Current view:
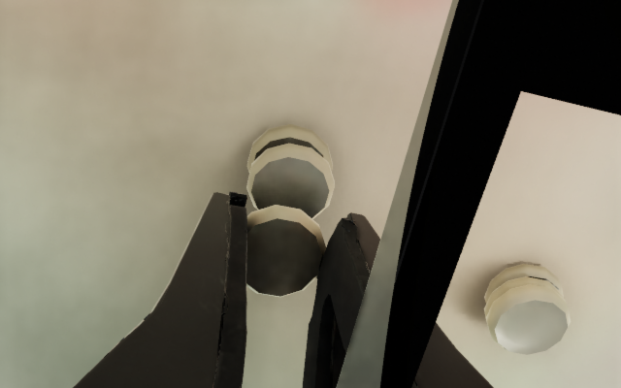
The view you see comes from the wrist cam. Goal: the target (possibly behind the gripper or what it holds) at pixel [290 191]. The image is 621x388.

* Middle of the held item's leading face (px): [277, 246]
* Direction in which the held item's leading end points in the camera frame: [-0.09, -0.36, 0.93]
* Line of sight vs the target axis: 31°
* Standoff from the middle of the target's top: 13 mm
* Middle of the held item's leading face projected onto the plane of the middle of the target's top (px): [281, 207]
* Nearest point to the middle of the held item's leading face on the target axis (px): [287, 229]
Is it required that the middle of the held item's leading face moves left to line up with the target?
No
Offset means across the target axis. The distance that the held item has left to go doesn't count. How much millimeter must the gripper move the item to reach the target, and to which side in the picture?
1 mm to the right
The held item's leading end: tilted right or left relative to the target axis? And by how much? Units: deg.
5° left
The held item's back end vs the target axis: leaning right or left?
Right
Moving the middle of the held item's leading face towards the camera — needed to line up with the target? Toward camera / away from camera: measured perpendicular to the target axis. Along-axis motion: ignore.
Yes
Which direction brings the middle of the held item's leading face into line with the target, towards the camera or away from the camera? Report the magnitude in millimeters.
4 mm towards
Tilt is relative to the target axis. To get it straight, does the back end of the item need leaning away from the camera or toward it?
Away from the camera
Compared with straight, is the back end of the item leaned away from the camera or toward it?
Toward the camera
